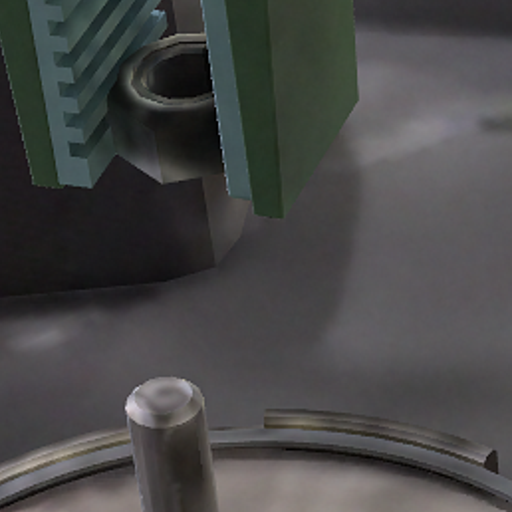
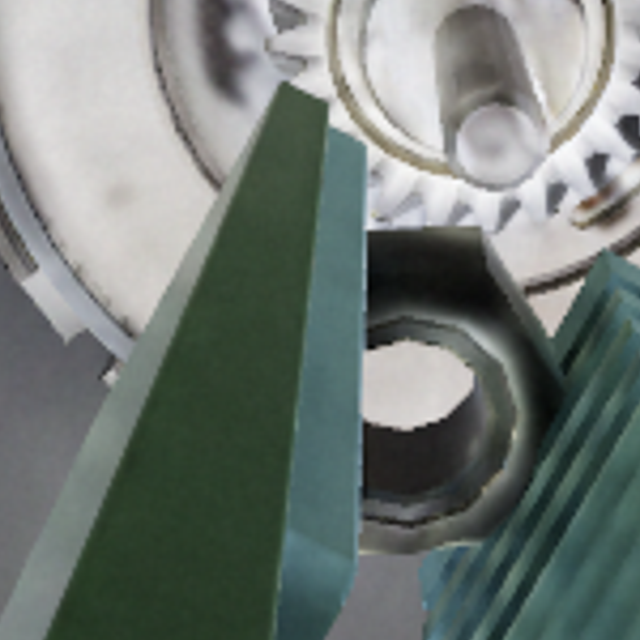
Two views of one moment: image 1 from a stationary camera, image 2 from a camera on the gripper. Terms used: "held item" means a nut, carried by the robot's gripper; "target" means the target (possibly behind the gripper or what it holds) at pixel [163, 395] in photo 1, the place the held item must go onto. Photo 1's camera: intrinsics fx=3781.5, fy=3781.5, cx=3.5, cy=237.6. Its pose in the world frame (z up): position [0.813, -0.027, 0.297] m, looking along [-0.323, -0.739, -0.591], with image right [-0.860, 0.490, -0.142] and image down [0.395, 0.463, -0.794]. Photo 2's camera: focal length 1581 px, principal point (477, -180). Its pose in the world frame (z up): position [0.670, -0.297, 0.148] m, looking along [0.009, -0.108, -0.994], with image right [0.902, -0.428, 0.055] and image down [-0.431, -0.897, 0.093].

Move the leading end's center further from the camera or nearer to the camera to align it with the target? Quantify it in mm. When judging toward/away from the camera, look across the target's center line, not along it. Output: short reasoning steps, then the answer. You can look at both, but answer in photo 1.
Photo 1: leading end at (195, 134), target at (163, 395)
Photo 2: leading end at (404, 357), target at (497, 143)
Let g be the gap along the axis, d the offset away from photo 1's camera, and s the offset to the right in photo 1
s ≈ 8.0 mm
In photo 1 it looks 28.5 mm out along the axis: 0.78 g + 0.63 d - 0.01 s = 28.5
In photo 2 it looks 11.5 mm out along the axis: 0.3 g + 0.93 d - 0.23 s = 11.5
Solving: g = 33.9 mm, d = 3.4 mm
Final answer: 3.4 mm nearer
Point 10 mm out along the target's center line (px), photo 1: (152, 328)
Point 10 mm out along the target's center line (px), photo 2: (505, 182)
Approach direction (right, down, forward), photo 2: [-0.05, -0.09, 0.99]
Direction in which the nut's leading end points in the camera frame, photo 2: [-0.07, -0.11, 0.99]
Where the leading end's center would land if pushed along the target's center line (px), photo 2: (401, 183)
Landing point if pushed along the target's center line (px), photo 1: (227, 367)

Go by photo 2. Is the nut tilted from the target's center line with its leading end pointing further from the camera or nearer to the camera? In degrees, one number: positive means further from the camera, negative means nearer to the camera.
-1
